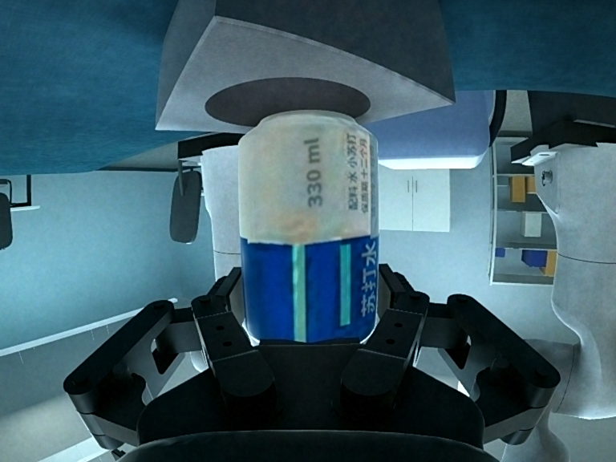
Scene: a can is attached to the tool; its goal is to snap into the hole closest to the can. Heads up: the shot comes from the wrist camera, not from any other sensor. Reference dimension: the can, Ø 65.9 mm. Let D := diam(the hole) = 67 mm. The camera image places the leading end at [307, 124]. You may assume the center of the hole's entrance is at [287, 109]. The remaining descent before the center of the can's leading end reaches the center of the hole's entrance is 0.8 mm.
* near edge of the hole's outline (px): [283, 77]
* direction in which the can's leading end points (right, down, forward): [-0.02, -0.99, -0.10]
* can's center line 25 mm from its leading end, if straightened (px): [308, 174]

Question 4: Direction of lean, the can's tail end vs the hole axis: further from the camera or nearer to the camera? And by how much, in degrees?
0°

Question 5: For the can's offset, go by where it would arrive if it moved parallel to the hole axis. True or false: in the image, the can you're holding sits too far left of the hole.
False

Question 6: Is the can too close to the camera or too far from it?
Too far

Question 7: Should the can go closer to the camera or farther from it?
Closer

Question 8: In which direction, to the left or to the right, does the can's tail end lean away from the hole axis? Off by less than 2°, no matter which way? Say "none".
none
